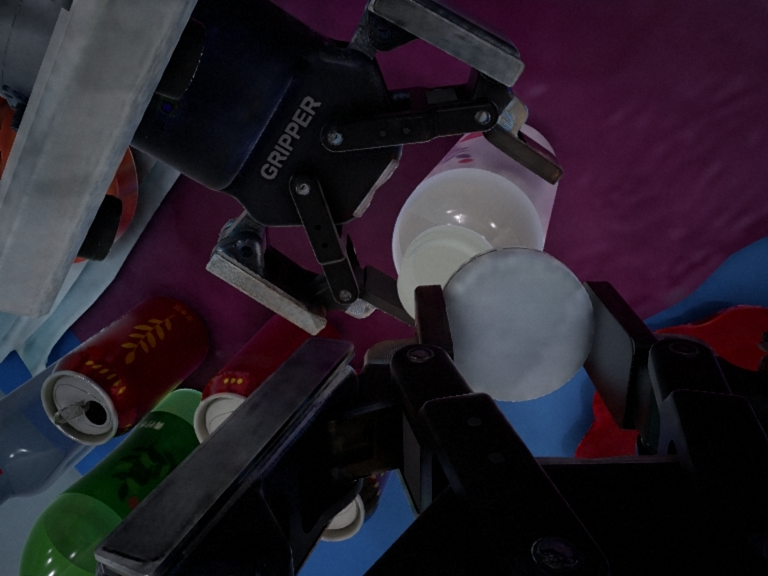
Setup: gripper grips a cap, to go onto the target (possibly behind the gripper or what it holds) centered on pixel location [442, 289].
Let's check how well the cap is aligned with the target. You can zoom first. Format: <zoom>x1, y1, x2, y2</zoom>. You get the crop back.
<zoom>270, 0, 740, 470</zoom>
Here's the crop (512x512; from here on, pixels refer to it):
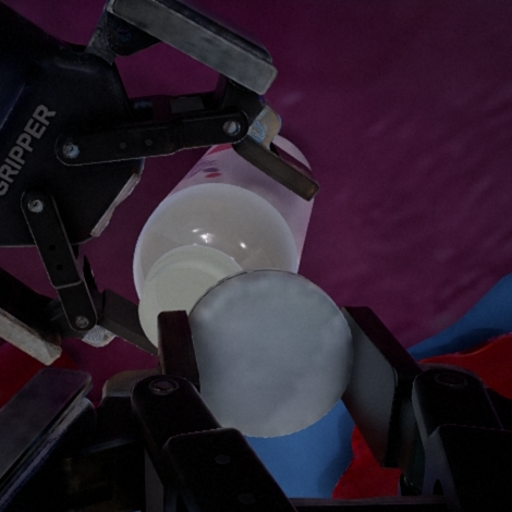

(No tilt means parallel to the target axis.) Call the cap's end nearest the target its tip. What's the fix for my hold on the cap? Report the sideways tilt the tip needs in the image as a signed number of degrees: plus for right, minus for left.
11°

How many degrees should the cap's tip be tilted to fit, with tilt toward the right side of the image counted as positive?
11°

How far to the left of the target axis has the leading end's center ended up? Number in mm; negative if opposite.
-22.4

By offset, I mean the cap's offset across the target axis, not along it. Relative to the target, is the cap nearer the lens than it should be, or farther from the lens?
Nearer

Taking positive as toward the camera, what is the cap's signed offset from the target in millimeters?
+30.3 mm

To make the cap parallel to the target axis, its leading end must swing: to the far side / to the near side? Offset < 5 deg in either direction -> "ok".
near side

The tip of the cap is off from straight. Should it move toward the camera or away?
toward

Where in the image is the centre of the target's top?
[187, 315]

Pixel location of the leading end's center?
[261, 345]

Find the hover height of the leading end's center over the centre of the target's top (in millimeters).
61.8 mm

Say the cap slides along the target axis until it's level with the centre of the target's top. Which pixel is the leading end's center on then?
[281, 260]

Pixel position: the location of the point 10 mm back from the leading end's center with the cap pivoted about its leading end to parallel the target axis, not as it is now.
[256, 364]
